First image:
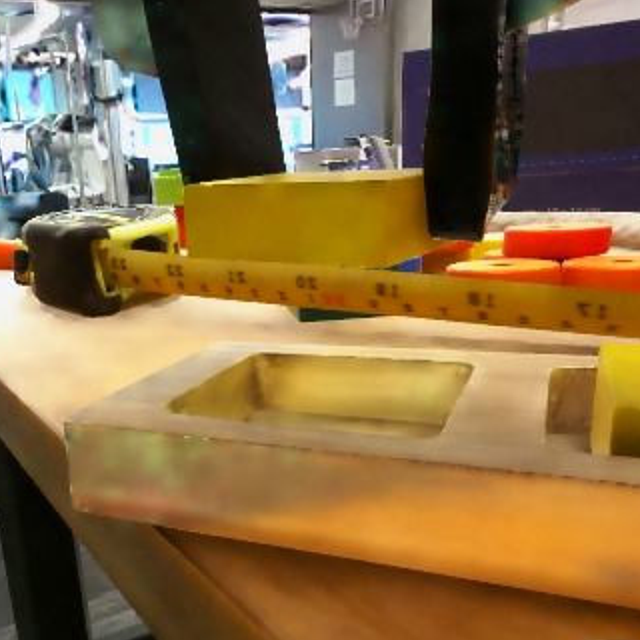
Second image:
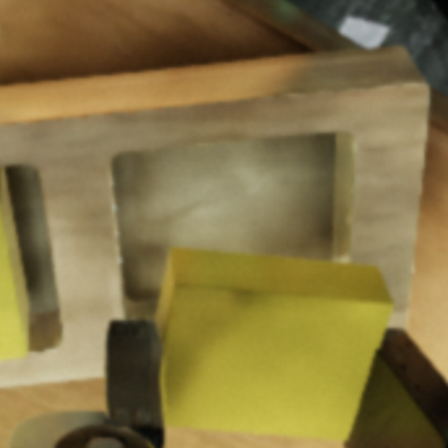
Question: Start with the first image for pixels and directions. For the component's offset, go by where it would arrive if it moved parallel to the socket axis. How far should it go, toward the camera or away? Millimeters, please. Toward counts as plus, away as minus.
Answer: +2 mm
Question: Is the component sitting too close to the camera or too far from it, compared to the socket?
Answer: Too far
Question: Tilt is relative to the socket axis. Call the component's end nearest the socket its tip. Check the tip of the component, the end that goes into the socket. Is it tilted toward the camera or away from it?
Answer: Away from it
